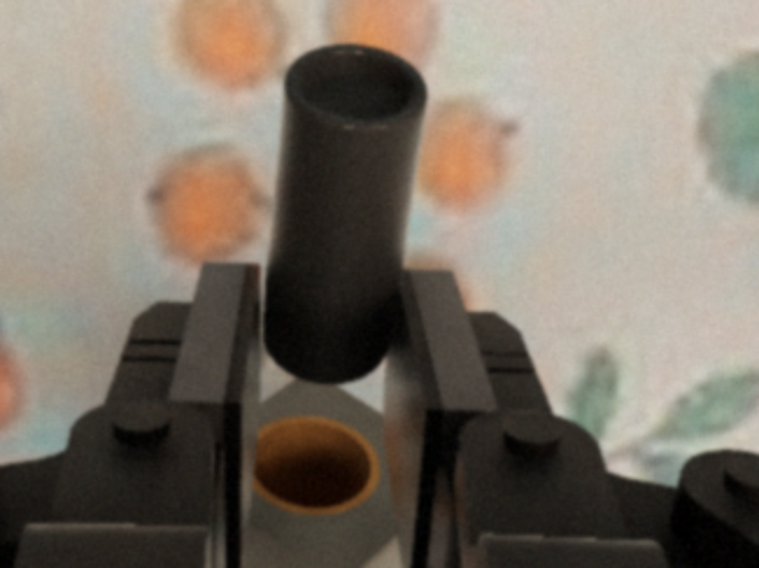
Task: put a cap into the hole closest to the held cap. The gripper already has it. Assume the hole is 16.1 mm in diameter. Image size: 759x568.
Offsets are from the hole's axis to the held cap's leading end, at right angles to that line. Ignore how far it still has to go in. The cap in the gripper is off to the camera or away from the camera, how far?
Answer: To the camera, 2 mm.

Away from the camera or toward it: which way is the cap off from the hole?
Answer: toward

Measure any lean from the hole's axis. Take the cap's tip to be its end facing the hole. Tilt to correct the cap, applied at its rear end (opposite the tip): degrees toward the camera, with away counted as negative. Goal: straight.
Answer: -10°

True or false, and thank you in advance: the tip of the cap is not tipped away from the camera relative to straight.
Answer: False

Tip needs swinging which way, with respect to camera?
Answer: Toward the camera.
